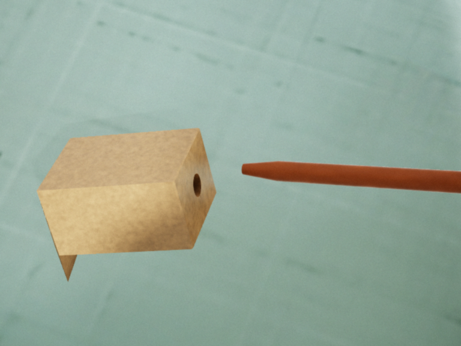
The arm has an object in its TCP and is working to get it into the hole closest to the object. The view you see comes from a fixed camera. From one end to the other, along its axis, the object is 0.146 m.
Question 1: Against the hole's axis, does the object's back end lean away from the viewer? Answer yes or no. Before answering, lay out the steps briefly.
Leading end at [243, 169]
50 mm back along its center line: [394, 176]
If it were straight, that would be at [397, 158]
The difference has a component of 2.3 px toward the viewer
At about 0.56 px/mm, that's 2.3 / 0.56 = 4.1 mm
Its back end leans asin(4.1 / 50) = 5° that way, so its leading end points away from the viewer
Answer: No
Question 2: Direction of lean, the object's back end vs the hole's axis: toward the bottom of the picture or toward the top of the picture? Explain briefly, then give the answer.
Leading end at [243, 169]
50 mm back along its center line: [394, 176]
If it were straight, that would be at [397, 158]
The difference has a component of 18.2 px toward the bottom of the picture
At about 3.25 px/mm, that's 18.2 / 3.25 = 5.6 mm
Its back end leans asin(5.6 / 50) = 6° that way, so its leading end points toward the top of the picture
Answer: Down
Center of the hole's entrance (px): [197, 185]
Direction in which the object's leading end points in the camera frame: [-0.92, -0.05, 0.38]
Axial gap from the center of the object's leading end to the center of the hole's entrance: 16.3 mm
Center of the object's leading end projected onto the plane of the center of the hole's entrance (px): [195, 172]
